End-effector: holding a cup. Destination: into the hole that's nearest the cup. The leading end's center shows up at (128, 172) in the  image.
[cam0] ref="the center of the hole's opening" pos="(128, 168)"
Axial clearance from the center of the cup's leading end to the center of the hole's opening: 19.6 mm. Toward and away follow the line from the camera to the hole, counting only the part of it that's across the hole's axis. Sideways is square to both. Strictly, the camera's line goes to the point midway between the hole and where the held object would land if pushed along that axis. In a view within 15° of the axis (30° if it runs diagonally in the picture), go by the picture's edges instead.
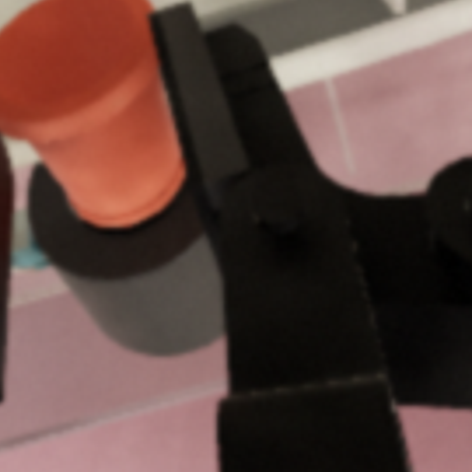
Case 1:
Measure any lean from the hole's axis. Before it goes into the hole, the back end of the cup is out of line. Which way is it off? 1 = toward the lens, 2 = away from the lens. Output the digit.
2
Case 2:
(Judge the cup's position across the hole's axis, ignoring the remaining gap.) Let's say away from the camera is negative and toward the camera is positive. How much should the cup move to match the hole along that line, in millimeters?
-16.9 mm
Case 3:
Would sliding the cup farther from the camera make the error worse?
No
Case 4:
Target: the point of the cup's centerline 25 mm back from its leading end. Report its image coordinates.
(74, 66)
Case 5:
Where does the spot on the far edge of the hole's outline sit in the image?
(102, 123)
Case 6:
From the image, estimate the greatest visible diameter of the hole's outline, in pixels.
140 px
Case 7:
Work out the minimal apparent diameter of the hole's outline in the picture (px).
110 px
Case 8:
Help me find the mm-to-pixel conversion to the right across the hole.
5.1
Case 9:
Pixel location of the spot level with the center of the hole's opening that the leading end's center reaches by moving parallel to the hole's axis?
(165, 235)
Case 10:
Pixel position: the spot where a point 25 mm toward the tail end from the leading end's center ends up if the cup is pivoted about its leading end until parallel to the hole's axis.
(73, 77)
